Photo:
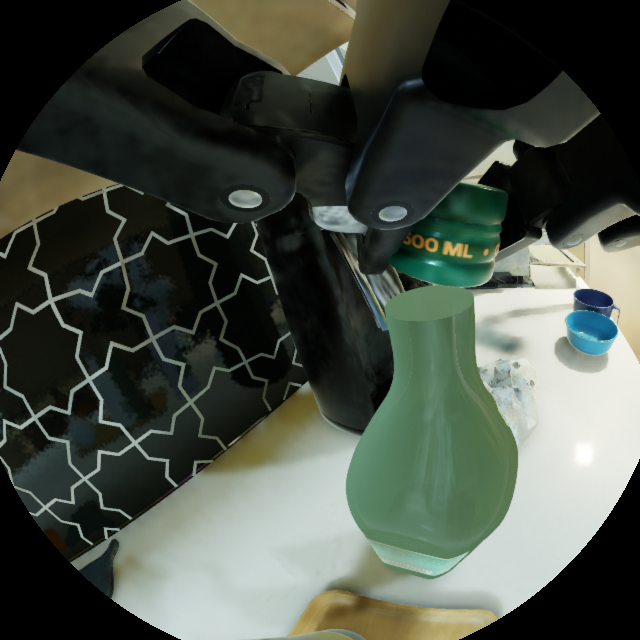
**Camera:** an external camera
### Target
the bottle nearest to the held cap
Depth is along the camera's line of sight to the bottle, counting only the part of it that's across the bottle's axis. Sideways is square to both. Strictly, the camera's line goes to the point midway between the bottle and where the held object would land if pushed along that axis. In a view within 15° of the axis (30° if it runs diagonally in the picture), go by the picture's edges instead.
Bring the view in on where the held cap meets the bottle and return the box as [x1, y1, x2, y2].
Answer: [350, 200, 530, 380]
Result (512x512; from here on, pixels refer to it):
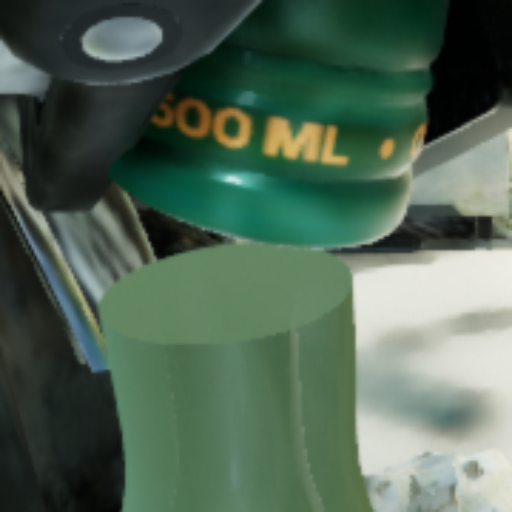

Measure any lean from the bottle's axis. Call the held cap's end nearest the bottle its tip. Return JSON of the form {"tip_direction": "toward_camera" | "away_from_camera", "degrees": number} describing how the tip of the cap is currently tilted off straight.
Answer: {"tip_direction": "away_from_camera", "degrees": 9.3}

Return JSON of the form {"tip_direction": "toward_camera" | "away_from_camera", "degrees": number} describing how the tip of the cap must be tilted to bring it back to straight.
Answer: {"tip_direction": "toward_camera", "degrees": 9.3}

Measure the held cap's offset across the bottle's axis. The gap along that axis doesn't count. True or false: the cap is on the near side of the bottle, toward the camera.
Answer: False

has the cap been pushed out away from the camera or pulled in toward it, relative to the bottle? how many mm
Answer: pushed out away from the camera, 4.9 mm

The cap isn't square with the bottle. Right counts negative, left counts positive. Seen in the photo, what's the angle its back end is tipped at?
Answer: -17.9°

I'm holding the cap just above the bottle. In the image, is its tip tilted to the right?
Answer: No

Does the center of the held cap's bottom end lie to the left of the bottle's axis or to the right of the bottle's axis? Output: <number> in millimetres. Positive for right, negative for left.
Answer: 4.2

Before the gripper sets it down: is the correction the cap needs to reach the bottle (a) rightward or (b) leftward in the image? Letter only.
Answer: b
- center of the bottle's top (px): [224, 285]
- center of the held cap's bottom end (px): [250, 177]
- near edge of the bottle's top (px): [226, 344]
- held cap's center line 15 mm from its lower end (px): [270, 26]
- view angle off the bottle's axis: 68.9 degrees
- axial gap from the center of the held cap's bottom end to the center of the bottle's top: 8.9 mm
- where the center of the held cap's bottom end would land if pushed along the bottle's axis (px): [263, 263]
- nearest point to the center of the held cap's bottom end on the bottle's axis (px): [210, 196]
